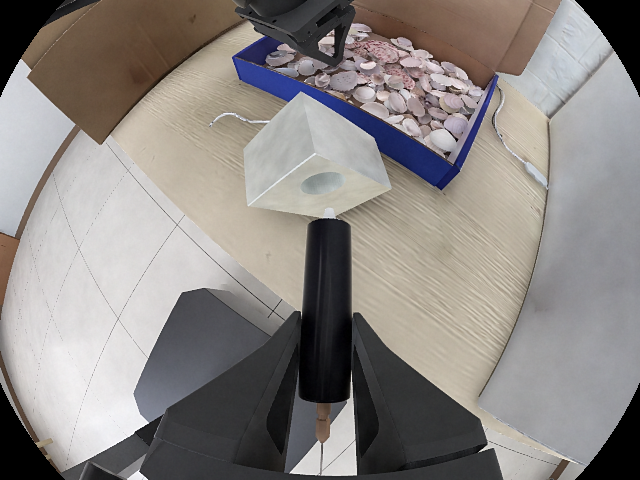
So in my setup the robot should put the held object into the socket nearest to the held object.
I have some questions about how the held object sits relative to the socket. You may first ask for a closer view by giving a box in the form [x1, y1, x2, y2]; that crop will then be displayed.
[160, 110, 450, 400]
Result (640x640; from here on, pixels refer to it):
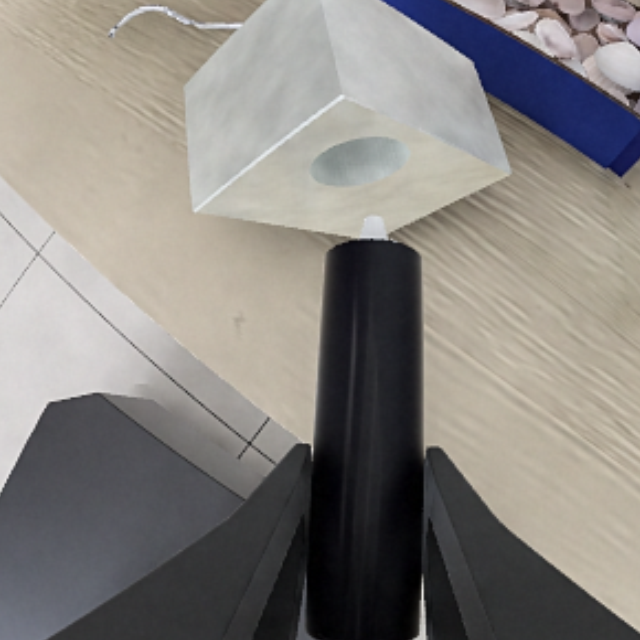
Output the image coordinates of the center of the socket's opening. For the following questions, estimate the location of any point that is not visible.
(360, 163)
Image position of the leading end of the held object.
(373, 219)
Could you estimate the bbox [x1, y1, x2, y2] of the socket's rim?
[309, 136, 409, 186]
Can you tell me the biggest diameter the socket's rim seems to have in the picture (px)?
102 px
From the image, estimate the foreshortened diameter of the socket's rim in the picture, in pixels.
46 px
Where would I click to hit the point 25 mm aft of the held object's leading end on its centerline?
(372, 312)
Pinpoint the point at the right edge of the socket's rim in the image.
(409, 153)
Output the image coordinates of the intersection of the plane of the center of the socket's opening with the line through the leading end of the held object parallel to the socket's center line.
(361, 164)
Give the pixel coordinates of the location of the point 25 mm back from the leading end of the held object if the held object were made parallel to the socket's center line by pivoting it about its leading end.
(394, 316)
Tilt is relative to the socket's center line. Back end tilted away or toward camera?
toward
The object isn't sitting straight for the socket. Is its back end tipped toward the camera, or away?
Toward
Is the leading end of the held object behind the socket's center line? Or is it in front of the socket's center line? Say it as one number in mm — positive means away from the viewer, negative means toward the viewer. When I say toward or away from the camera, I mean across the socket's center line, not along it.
0.4
